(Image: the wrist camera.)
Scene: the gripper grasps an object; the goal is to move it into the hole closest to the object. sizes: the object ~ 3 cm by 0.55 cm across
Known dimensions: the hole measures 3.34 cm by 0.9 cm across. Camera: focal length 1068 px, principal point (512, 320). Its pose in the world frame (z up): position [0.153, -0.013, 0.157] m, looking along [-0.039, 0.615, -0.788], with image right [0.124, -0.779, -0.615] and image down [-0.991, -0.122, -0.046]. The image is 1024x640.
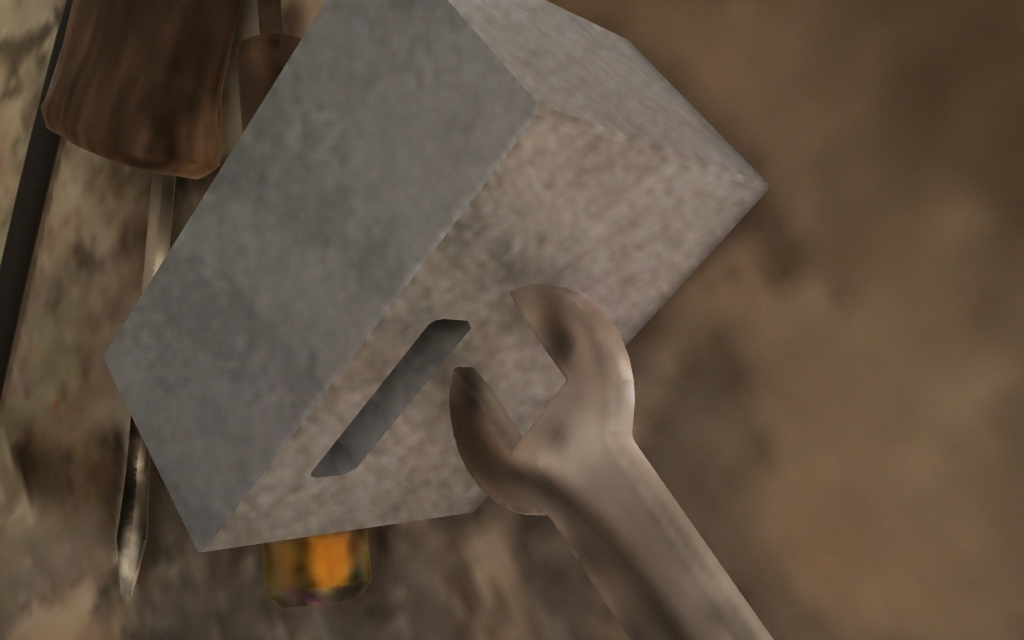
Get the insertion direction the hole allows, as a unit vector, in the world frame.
[0.62, 0.78, 0.00]

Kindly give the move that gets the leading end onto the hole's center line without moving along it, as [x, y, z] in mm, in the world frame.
[-14.0, 11.2, 4.3]

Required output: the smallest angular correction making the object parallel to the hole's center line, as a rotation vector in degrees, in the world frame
[3, -3, -1]

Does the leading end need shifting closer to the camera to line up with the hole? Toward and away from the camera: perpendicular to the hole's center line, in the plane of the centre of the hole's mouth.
no

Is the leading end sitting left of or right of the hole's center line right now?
right

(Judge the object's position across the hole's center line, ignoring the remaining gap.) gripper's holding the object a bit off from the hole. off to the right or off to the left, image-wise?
to the right

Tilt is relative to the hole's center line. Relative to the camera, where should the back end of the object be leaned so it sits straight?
Away from the camera

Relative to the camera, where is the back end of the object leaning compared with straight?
Toward the camera

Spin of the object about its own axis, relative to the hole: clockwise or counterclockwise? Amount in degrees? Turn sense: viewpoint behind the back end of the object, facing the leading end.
counterclockwise, 4°

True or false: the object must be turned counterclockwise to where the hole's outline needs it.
False

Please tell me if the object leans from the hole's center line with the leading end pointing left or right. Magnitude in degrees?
right, 1°

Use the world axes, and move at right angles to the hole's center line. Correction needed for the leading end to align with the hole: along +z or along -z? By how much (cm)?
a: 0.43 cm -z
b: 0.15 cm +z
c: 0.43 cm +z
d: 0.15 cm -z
c

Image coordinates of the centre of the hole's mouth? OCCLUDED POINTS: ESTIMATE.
(389, 401)

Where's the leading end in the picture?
(491, 330)

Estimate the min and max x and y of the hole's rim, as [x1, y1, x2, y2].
[314, 319, 467, 477]

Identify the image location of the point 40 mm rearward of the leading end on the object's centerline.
(657, 566)

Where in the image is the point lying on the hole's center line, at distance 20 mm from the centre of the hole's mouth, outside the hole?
(461, 513)

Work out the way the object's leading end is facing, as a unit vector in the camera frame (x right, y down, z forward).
[-0.50, -0.69, 0.52]

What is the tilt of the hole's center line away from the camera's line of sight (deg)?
63°

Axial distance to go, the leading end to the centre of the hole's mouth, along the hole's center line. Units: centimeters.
0.29 cm

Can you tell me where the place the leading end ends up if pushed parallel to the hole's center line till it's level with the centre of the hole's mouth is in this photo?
(480, 315)

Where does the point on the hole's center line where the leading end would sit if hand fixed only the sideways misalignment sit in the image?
(399, 417)
